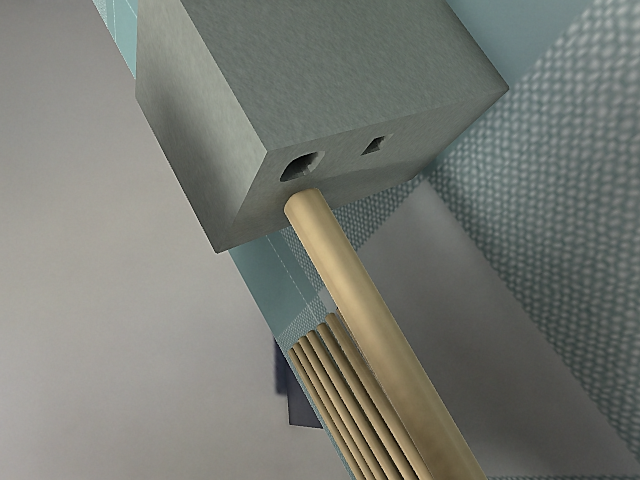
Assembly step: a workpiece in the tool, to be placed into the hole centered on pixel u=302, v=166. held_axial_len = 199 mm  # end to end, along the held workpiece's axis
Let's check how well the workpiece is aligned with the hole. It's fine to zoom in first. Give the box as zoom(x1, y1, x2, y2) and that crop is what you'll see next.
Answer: zoom(160, 30, 460, 330)
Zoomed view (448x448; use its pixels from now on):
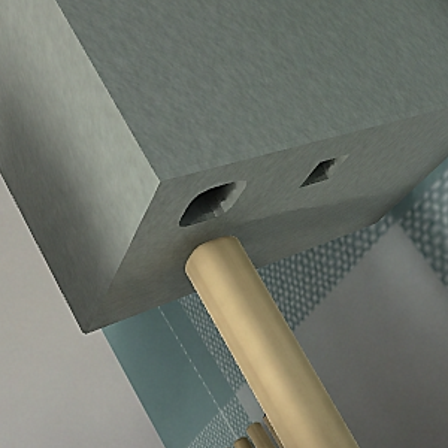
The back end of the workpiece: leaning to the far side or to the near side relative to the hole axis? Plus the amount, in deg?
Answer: Near side, 0.7 degrees
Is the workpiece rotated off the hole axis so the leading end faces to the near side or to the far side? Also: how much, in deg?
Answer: Far side, 0.7 degrees
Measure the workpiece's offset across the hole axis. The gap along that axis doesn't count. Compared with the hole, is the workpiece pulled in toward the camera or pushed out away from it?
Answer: Pushed out
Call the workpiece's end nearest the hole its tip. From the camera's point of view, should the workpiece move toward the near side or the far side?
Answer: Toward the near side.
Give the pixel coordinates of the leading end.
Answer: [208, 250]
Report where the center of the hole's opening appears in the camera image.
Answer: [212, 204]
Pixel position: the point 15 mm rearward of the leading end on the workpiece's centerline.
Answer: [278, 372]
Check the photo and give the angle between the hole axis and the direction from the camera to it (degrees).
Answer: 69.2 degrees
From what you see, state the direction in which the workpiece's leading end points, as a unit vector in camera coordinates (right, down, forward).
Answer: [-0.48, -0.85, 0.20]
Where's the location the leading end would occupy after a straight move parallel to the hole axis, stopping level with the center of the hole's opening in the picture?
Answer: [202, 239]
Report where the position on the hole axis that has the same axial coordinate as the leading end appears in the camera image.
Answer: [219, 215]
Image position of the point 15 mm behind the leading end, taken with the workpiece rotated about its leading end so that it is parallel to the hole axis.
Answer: [278, 371]
